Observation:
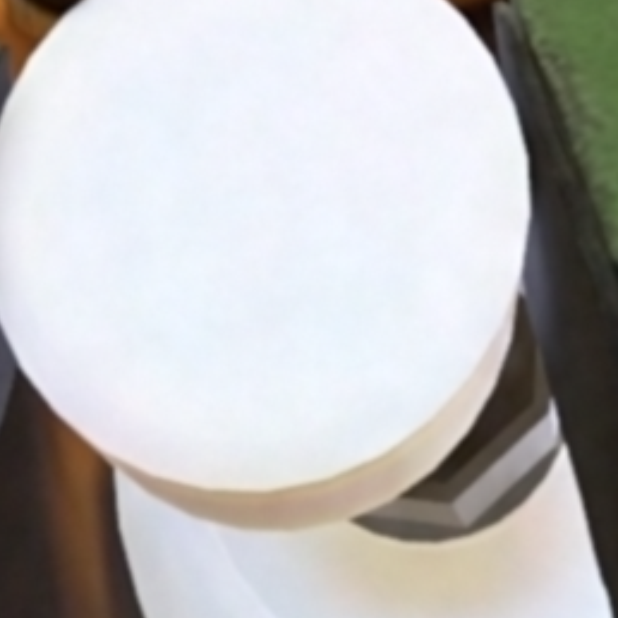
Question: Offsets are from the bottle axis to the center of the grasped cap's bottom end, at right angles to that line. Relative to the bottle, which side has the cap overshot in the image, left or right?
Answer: Left
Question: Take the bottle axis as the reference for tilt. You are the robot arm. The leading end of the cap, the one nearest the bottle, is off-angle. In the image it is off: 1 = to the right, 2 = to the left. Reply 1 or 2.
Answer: 2
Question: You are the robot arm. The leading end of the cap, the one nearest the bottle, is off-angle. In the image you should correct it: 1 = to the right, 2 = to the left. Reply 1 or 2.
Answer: 1
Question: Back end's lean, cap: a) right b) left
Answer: a
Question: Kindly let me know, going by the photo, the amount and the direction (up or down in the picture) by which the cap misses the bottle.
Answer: Down, 1.6 mm
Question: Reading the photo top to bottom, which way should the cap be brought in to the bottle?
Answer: Toward the top
